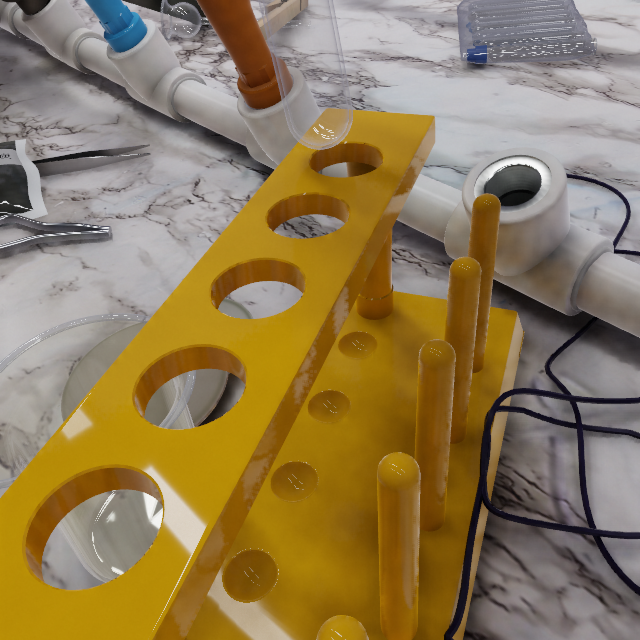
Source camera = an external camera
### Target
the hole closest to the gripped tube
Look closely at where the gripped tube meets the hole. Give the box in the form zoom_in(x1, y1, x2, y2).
zoom_in(190, 0, 440, 250)
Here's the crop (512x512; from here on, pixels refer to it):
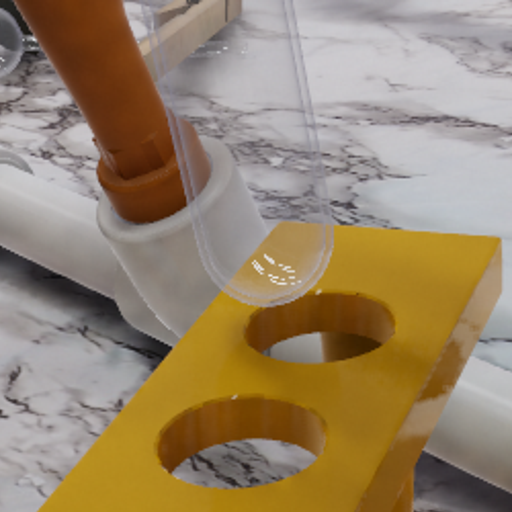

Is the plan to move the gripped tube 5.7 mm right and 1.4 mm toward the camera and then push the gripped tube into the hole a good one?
No. Swing the gripped tube's back end 7.3° right and 11.1° toward the camera, pivoting on its lower end. Then make that move, and slide it straight in.
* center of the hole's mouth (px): (320, 325)
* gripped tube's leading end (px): (279, 302)
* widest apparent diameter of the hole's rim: 150 px
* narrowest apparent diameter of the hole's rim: 70 px
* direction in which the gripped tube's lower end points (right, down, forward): [0.21, 0.85, 0.49]
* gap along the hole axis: 3.4 mm
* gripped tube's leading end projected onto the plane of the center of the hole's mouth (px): (281, 324)
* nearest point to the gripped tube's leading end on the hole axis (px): (319, 303)
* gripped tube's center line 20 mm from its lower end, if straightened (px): (268, 166)
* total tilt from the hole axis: 13.3°
